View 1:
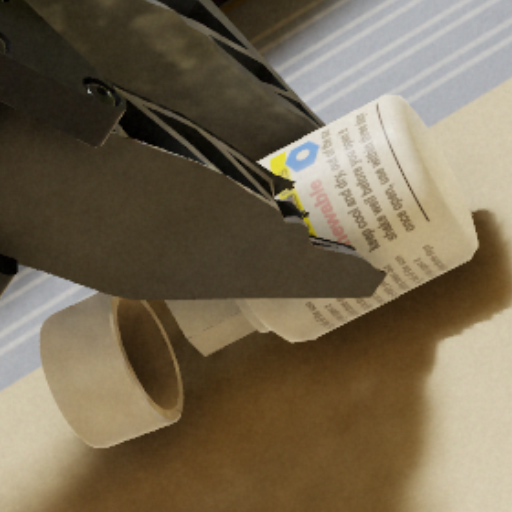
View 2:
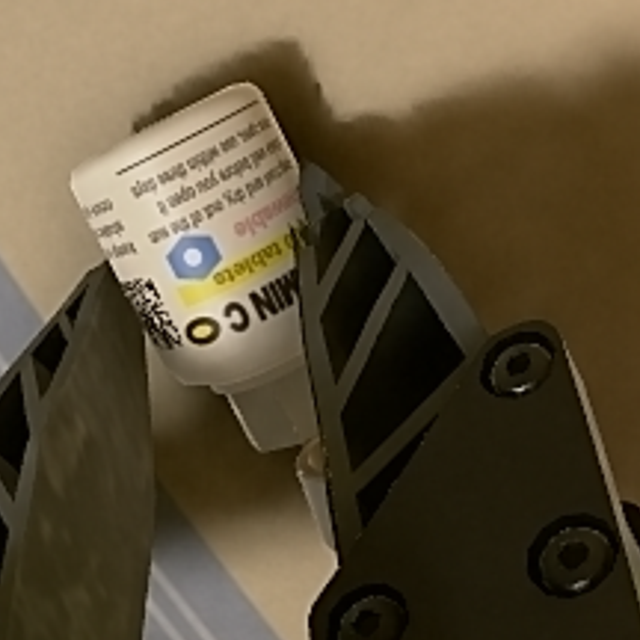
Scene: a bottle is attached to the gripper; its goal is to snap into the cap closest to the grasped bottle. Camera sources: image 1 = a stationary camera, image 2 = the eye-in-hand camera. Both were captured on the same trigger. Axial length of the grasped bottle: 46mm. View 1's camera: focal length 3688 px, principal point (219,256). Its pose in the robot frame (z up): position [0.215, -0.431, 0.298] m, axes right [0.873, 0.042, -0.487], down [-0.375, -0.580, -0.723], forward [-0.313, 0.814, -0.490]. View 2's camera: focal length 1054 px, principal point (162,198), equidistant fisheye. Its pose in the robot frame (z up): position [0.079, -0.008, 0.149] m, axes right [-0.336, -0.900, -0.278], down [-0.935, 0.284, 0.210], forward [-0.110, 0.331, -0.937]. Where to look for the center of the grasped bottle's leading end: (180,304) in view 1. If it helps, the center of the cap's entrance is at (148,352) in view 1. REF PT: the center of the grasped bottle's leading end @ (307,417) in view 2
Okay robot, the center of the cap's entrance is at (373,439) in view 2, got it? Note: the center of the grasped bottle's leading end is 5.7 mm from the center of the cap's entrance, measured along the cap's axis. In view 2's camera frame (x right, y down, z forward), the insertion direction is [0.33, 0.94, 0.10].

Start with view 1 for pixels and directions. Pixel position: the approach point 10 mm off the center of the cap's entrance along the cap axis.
(204,328)
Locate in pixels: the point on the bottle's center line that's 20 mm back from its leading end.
(293,246)
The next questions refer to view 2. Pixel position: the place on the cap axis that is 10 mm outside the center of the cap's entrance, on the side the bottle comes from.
(353,374)
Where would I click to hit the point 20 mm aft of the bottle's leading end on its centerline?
(244,292)
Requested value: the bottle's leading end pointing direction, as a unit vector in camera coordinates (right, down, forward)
[0.46, 0.89, 0.07]
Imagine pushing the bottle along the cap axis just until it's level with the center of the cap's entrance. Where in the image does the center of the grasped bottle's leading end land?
(319,453)
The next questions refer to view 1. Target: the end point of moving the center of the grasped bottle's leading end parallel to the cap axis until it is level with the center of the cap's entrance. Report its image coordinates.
(148,318)
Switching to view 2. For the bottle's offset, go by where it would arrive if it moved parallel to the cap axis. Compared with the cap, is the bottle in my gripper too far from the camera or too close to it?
It's too far from the camera.
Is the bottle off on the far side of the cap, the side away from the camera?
Yes
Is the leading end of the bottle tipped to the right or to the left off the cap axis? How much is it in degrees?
Right, 8 degrees
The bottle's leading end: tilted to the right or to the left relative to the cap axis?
Right
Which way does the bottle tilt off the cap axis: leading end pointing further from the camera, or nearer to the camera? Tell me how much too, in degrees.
Nearer, 1 degree
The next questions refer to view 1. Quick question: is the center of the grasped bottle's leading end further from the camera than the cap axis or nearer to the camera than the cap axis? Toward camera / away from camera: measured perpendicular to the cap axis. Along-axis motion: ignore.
Further
